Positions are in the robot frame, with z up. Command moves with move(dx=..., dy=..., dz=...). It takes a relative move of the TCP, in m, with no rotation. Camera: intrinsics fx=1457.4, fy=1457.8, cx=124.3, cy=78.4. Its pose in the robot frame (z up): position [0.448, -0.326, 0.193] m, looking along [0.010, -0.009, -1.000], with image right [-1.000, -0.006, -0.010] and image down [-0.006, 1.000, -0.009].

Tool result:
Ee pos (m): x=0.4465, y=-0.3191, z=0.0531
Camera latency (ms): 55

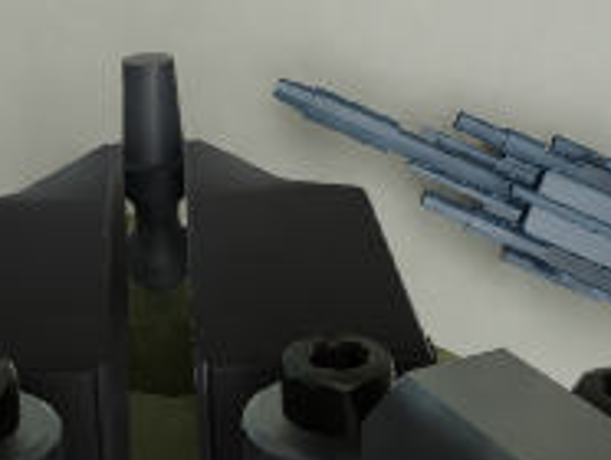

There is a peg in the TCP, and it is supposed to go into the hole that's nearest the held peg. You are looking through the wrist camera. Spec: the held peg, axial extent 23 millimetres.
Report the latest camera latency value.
55 ms
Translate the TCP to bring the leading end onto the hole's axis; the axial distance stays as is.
move(dx=-0.0007, dy=0.0034, dz=0.0093)
